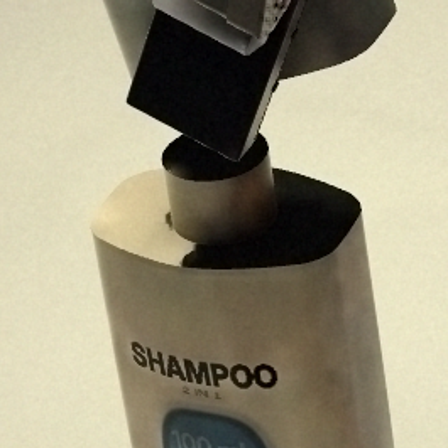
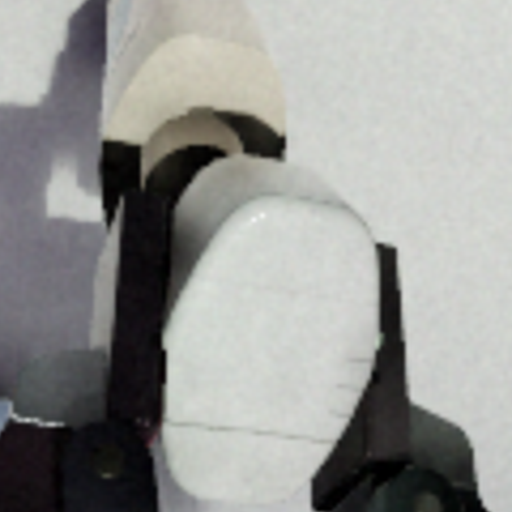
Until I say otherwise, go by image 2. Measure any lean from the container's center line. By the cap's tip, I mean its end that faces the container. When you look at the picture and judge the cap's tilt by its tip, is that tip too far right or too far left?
The tip is too far left.

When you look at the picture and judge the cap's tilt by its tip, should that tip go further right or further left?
The tip should go further right.

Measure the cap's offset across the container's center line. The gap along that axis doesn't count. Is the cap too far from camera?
Yes

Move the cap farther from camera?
No

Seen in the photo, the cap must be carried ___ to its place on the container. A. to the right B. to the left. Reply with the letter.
B

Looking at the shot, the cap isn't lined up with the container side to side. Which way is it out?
Right

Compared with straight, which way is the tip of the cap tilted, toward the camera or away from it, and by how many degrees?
Away from the camera, 10.6°

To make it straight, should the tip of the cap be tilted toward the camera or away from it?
The tip should be tilted 10.6° toward the camera.
